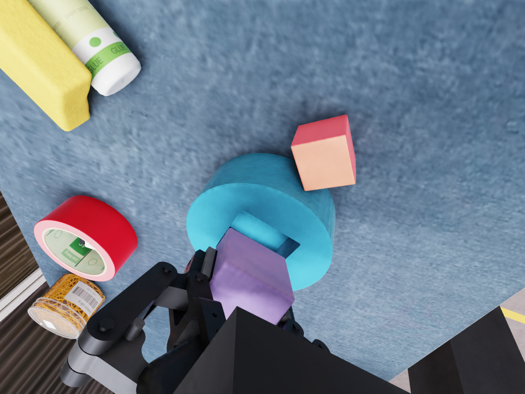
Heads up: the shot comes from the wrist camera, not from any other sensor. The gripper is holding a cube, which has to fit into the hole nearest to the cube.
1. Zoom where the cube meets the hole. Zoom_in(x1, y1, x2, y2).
zoom_in(160, 120, 380, 340)
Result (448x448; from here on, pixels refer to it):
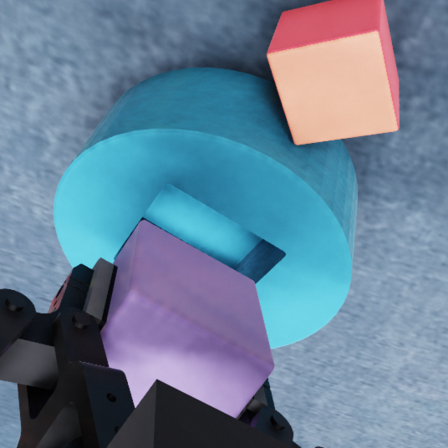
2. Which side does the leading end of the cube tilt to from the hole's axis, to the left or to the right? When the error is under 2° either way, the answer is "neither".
left
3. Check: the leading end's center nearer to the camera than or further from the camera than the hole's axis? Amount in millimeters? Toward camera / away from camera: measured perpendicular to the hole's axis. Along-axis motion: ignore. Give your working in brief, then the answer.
Leading end at (163, 302), hole at (194, 256)
Gap along the axis ≈ 27.1 mm
Pushed straight in, it lands at (183, 251)
Its miss has a component of 1.2 px nearer to the camera
Scale that way ≈ 1.59 px/mm
Offset = 1.2 / 1.59 = 0.8 mm
=> 0.8 mm nearer
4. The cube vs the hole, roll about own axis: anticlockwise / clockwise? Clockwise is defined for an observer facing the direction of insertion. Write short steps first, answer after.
Across its leading end, its midline runs from (106, 271) to (218, 331)
Matched to the hole, that would run from (105, 273) to (220, 329)
So it's rolled about 2° clockwise
=> clockwise
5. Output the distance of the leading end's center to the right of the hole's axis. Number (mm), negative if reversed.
-5.1
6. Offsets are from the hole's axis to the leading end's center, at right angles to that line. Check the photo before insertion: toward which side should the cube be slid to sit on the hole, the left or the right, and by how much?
The right, 5.1 mm
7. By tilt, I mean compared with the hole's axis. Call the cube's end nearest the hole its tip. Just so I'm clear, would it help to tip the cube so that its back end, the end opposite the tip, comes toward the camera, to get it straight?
No
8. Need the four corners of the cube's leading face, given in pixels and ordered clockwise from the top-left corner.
(142, 216), (256, 280), (183, 379), (72, 323)
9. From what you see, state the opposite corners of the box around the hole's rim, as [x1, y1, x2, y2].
[112, 182, 287, 319]
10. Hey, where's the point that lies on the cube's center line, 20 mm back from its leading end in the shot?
(162, 333)
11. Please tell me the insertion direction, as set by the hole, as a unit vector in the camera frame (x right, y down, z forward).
[0.25, -0.59, 0.77]
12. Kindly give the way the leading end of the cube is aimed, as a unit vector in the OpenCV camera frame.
[-0.05, -0.30, 0.95]
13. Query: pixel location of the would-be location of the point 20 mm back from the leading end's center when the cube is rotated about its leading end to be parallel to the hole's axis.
(146, 346)
